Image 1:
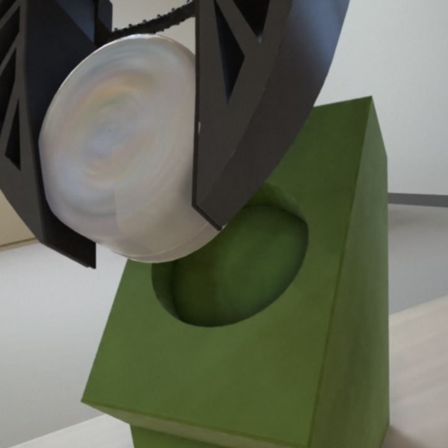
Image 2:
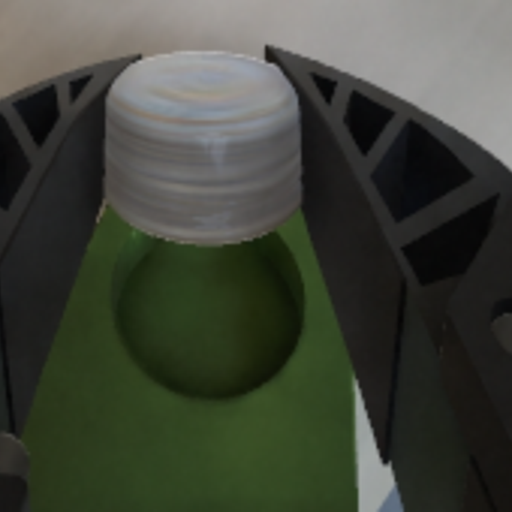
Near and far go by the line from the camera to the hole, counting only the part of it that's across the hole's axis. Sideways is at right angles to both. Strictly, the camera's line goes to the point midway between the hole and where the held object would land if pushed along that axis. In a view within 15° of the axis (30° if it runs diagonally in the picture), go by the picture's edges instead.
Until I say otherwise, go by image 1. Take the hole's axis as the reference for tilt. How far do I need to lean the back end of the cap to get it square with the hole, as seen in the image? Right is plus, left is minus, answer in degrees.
8.9°

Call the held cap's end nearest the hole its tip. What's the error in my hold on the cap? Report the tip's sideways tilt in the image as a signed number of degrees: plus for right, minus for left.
8.9°

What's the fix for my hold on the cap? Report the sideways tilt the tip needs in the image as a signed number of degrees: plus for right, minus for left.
-8.9°

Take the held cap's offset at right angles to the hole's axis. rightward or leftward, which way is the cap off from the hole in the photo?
rightward

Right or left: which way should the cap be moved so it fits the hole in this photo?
left

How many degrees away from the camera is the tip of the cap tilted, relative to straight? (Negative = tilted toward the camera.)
14.9°

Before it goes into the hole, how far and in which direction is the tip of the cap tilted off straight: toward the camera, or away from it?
14.9° away from the camera
